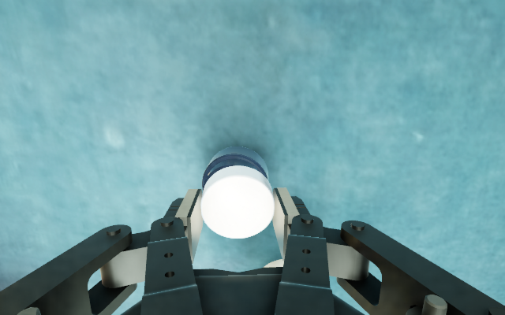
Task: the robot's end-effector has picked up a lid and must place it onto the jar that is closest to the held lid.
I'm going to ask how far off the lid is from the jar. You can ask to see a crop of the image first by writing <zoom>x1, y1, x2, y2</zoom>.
<zoom>140, 110, 290, 260</zoom>
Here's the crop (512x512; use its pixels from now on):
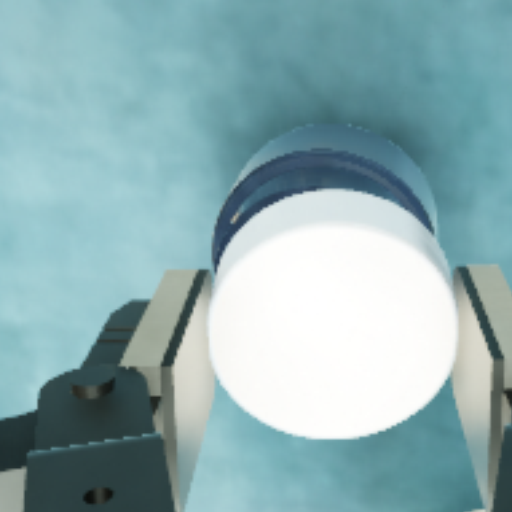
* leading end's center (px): [333, 297]
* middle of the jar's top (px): [317, 286]
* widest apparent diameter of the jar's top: 209 px
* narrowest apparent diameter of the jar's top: 189 px
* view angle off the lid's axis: 31 degrees
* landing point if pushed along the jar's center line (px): [335, 288]

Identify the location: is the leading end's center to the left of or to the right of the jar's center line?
right

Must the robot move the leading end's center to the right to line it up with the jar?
no

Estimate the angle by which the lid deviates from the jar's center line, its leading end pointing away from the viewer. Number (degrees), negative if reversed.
-4

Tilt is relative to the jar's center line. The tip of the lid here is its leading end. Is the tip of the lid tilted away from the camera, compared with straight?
No

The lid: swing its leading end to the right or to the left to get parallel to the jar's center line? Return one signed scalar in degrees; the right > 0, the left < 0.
6

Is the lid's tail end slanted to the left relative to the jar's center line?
no
